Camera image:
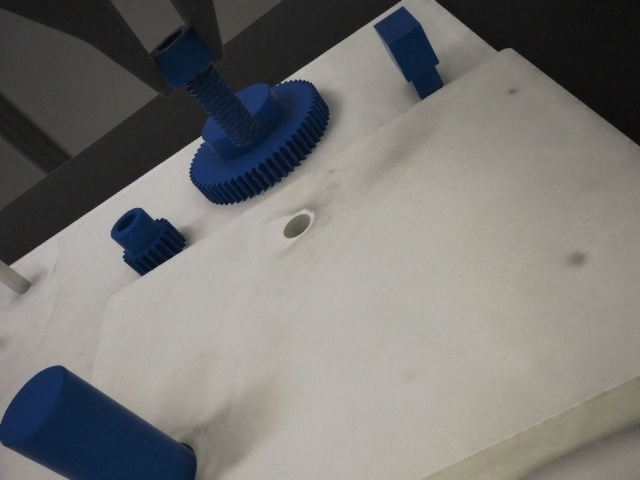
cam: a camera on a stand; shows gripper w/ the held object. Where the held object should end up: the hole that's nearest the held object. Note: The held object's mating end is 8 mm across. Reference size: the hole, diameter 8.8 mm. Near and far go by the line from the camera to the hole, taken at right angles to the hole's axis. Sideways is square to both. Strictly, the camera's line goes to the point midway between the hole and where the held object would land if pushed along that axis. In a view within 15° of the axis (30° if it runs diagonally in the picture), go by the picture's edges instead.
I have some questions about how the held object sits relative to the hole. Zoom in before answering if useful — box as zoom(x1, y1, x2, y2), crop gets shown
zoom(110, 0, 430, 320)
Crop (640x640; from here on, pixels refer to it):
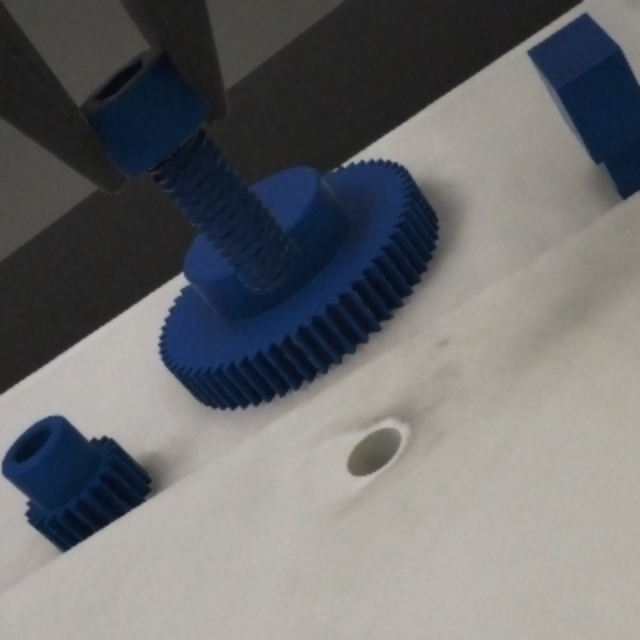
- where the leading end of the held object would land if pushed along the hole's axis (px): (414, 444)
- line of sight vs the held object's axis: 69 deg
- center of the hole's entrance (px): (373, 450)
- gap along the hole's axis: 31.9 mm

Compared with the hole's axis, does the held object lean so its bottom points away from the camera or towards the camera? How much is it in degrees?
towards, 1 deg
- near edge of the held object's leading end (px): (285, 281)
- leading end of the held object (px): (276, 272)
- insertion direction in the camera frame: [0.52, 0.63, 0.57]
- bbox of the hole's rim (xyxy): [347, 427, 400, 475]

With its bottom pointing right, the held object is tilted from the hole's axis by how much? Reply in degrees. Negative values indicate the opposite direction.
1

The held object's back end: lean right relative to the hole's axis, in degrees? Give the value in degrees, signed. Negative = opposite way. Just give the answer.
-1
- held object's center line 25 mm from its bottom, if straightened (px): (140, 102)

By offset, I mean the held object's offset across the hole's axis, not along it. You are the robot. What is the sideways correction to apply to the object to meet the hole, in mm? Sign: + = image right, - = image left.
-5.0 mm

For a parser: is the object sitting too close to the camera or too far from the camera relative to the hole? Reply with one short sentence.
It is too close to the camera.

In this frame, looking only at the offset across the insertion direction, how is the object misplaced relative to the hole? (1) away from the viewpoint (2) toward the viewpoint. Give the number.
2
